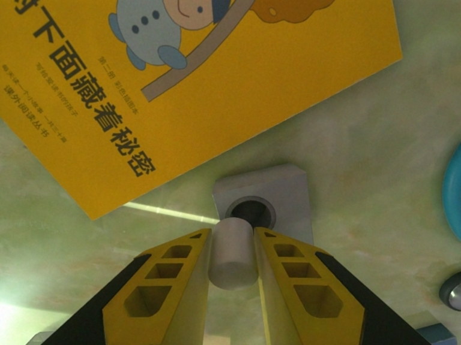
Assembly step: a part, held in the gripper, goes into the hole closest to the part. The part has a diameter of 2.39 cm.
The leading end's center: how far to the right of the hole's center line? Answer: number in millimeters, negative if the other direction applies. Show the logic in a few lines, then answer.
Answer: Leading end at (232, 232), hole at (250, 219)
Gap along the axis ≈ 3.2 mm
Pushed straight in, it lands at (232, 228)
Its miss has a component of 18.6 px to the left
Scale that way ≈ 1.61 px/mm
Offset = 18.6 / 1.61 = 11.6 mm
Answer: -11.6

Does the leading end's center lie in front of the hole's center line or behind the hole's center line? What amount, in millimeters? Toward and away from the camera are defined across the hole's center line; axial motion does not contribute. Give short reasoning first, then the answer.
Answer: Leading end at (232, 232), hole at (250, 219)
Gap along the axis ≈ 3.2 mm
Pushed straight in, it lands at (232, 228)
Its miss has a component of 8.1 px away from the viewer
Scale that way ≈ 1.39 px/mm
Offset = 8.1 / 1.39 = 5.8 mm
Answer: behind, 5.8 mm

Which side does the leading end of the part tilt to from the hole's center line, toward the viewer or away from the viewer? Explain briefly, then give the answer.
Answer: If it were straight, the part would be seen about 38° from end-on
It's seen about 49° from end-on
Its tail end leans 49 - 38 = 11° away from the viewer, so its leading end points toward the viewer
Answer: toward

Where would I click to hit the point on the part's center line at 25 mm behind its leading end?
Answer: (233, 275)

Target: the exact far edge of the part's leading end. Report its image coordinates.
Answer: (235, 245)

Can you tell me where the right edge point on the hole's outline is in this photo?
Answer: (271, 217)

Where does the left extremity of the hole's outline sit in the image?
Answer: (229, 221)

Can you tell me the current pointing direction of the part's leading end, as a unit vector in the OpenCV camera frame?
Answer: [0.01, -0.47, 0.88]

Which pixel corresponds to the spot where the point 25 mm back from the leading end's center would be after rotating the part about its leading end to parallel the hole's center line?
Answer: (233, 268)
